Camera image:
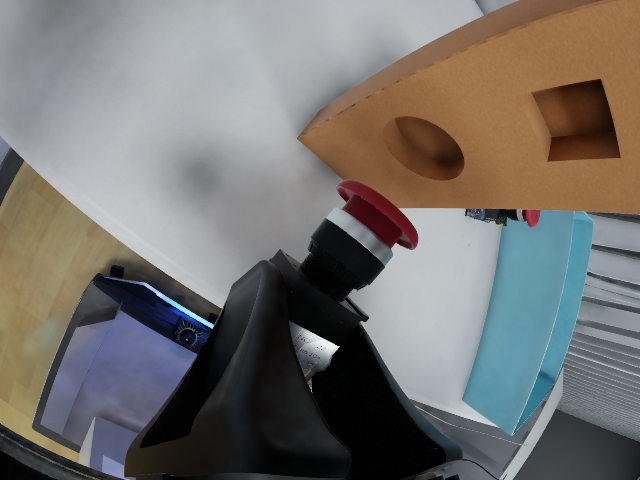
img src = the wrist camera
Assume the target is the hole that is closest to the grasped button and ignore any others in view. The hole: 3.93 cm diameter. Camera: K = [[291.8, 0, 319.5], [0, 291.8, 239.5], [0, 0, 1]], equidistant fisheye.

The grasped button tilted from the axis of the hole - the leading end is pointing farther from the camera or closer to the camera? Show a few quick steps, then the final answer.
If it were straight, the grasped button would be seen about 67° from end-on
It's seen about 78° from end-on
Its rear end leans 78 - 67 = 11° farther from the camera, so its leading end points closer to the camera
Answer: Closer
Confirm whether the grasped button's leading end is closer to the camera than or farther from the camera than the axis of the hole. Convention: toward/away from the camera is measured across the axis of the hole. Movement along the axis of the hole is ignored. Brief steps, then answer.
Leading end at (383, 207), hole at (422, 150)
Gap along the axis ≈ 34.2 mm
Pushed straight in, it lands at (419, 144)
Its miss has a component of 3.9 px closer to the camera
Scale that way ≈ 1.33 px/mm
Offset = 3.9 / 1.33 = 2.9 mm
Answer: Closer
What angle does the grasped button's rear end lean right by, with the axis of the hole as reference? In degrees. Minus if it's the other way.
-8
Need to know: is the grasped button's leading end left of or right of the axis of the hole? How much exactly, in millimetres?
2.2 mm left
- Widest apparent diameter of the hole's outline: 90 px
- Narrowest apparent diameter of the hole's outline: 52 px
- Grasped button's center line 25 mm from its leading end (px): (342, 257)
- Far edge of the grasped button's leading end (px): (380, 215)
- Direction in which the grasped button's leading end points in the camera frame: [0.63, -0.77, -0.01]
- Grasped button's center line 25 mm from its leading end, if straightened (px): (350, 262)
